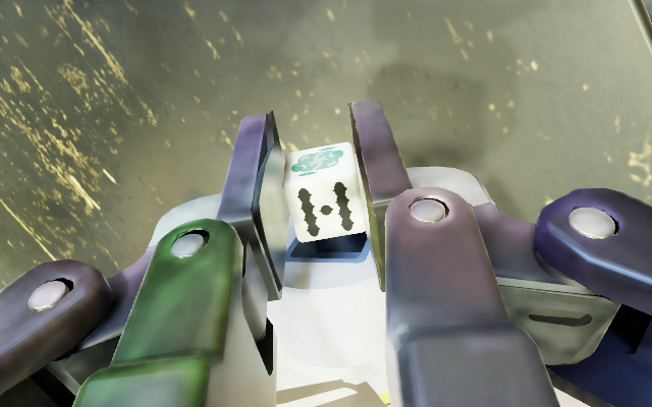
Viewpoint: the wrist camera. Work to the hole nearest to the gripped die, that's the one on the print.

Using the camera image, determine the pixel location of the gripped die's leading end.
(331, 219)
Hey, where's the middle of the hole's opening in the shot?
(333, 238)
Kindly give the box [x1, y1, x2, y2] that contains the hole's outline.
[288, 220, 374, 258]
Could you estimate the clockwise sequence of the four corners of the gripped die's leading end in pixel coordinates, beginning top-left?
(299, 207), (361, 196), (368, 233), (298, 245)
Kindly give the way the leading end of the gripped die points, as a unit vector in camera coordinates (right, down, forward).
[0.18, 0.83, 0.52]
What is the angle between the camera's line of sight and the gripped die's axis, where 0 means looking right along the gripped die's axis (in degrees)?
56.4°
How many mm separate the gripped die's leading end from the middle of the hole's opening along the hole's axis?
5.2 mm
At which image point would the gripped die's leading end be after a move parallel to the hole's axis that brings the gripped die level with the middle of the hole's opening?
(335, 238)
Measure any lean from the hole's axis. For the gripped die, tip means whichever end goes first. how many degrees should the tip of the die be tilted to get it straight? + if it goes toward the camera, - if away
+6.7°
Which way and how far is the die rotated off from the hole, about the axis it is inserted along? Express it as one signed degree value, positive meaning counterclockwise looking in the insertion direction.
+18.3°
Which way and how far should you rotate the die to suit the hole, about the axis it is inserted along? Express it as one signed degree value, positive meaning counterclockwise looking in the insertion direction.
-18.3°
